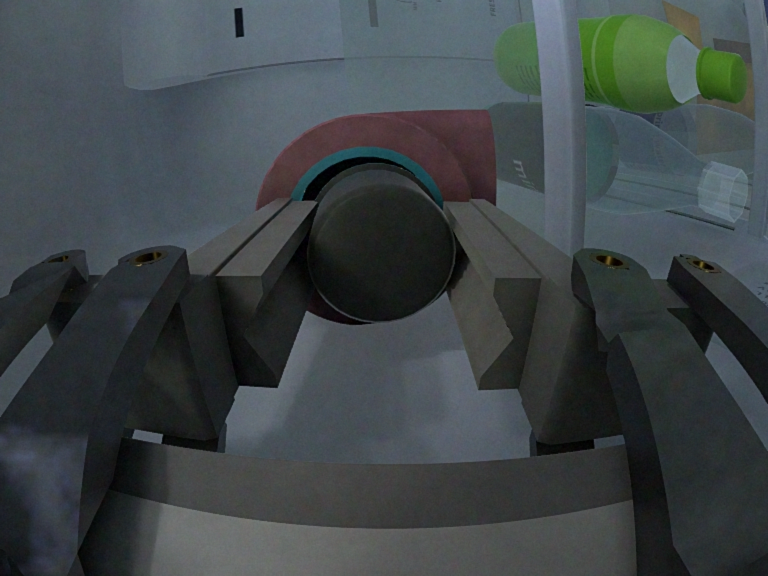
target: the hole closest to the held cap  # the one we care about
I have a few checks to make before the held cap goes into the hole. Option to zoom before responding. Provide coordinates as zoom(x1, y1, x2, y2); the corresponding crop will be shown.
zoom(220, 90, 520, 390)
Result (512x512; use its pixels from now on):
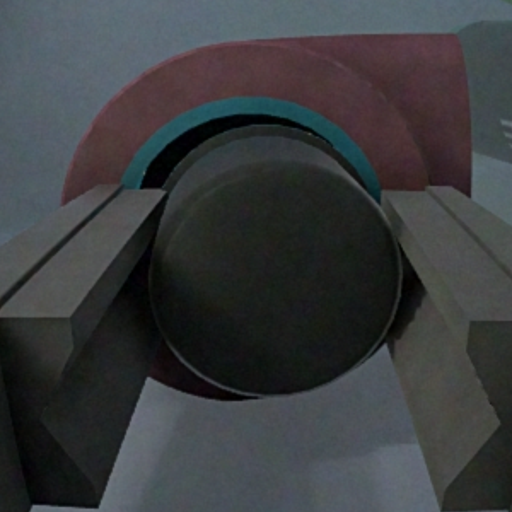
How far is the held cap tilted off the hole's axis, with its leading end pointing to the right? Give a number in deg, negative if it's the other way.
-0.7
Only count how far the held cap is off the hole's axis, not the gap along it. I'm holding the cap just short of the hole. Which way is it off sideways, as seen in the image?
Right.
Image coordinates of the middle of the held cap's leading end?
(264, 235)
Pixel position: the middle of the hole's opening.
(249, 236)
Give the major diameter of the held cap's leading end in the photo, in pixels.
223
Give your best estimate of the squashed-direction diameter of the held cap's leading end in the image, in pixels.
211
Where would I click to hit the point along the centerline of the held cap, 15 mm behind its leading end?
(271, 264)
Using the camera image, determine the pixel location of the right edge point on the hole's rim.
(371, 216)
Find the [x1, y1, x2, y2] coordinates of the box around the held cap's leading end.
[153, 124, 374, 336]
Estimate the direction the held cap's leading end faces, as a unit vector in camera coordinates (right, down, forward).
[-0.09, -0.42, 0.90]
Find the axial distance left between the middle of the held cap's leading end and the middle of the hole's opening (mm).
0.9
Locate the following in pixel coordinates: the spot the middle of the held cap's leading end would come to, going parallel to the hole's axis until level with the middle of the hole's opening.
(264, 234)
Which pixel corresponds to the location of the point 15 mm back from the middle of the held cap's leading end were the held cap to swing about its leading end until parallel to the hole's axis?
(270, 264)
